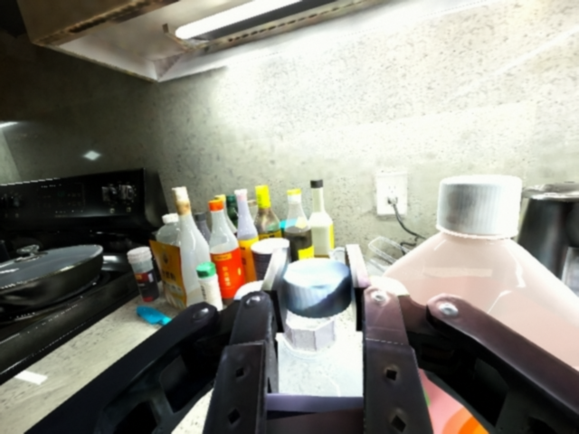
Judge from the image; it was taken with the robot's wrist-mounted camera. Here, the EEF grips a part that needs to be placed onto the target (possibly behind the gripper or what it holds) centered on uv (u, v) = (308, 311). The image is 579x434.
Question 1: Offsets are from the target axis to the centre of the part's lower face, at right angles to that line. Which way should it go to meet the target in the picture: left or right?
Left
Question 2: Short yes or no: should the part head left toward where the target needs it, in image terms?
Yes
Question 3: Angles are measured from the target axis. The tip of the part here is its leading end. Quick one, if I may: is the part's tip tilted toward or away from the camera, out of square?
Toward
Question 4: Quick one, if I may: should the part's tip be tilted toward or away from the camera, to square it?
Away
